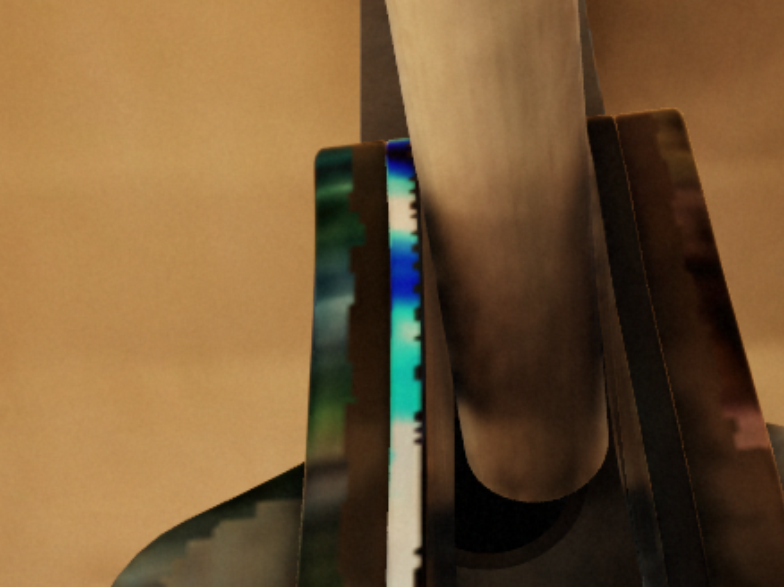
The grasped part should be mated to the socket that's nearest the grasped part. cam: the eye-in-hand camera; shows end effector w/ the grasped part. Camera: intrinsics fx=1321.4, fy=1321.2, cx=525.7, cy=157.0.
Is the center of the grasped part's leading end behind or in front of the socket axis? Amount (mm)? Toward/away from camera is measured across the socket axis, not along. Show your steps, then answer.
Leading end at x=537, y=447, socket at x=491, y=477
Gap along the axis ≈ 0.9 mm
Pushed straight in, it lands at x=538, y=453
Its miss has a component of 16.5 px away from the viewer
Scale that way ≈ 11.01 px/mm
Offset = 16.5 / 11.01 = 1.5 mm
Answer: 1.5 mm behind
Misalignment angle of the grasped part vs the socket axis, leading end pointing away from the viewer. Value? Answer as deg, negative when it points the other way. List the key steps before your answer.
If it were straight, the grasped part would be seen about 30° from end-on
It's seen about 39° from end-on
Its rear end leans 39 - 30 = 9° away from the viewer, so its leading end points toward the viewer
Answer: -9
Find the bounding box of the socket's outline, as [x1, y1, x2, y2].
[412, 407, 571, 553]
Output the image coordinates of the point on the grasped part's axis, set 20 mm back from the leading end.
x=515, y=268
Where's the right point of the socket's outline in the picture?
x=571, y=464
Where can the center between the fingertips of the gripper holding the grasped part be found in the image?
x=509, y=216
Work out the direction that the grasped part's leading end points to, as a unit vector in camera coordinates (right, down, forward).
[0.08, 0.78, 0.62]
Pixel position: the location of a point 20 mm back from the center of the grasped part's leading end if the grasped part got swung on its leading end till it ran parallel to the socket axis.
x=518, y=302
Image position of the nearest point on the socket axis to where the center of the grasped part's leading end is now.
x=490, y=472
